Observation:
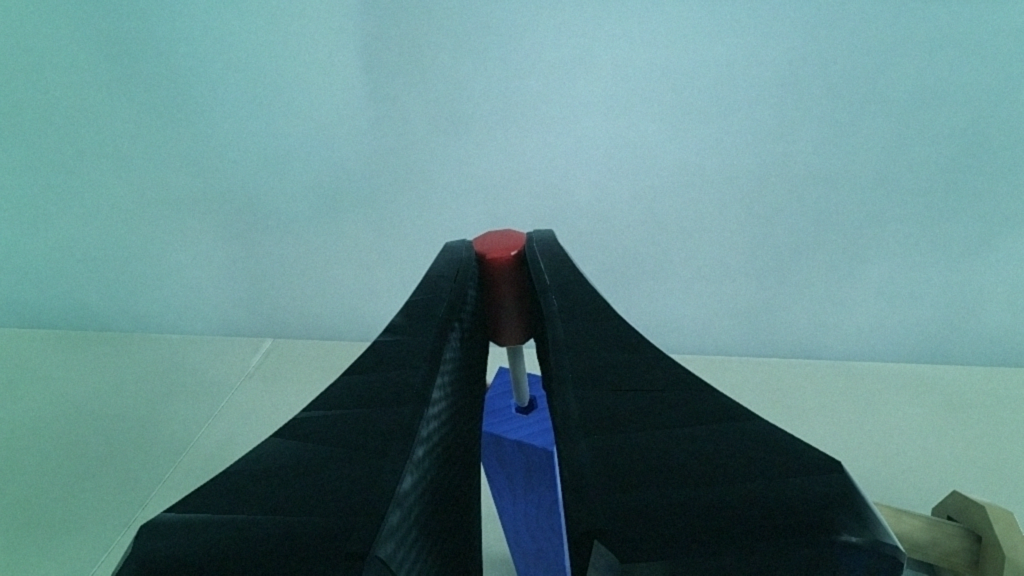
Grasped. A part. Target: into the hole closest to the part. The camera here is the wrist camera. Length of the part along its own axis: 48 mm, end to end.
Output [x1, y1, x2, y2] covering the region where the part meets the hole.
[460, 300, 630, 470]
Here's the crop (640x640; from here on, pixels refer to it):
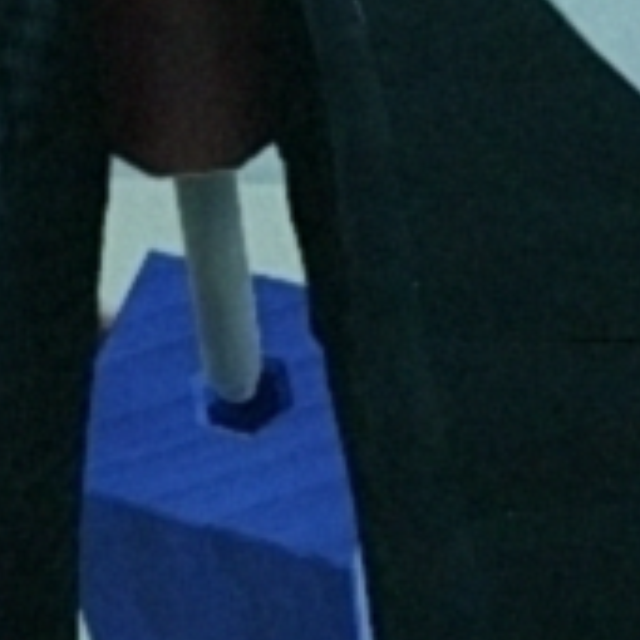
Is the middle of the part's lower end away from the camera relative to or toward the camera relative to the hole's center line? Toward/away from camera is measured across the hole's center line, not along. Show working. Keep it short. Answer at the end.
Bottom at (237, 394), hole at (242, 391)
Gap along the axis ≈ 4.8 mm
Pushed straight in, it lands at (243, 432)
Its miss has a component of 40.2 px toward the camera
Scale that way ≈ 11.68 px/mm
Offset = 40.2 / 11.68 = 3.4 mm
Answer: Toward
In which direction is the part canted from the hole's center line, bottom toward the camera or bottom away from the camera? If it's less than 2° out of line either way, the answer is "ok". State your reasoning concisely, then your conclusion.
If it were straight, the part would be seen about 35° from end-on
It's seen about 44° from end-on
Its tail end leans 44 - 35 = 9° away from the camera, so its bottom points toward the camera
Answer: Toward
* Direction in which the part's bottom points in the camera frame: [0.12, 0.86, 0.50]
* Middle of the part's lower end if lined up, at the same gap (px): (236, 353)
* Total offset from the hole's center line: 3.5 mm
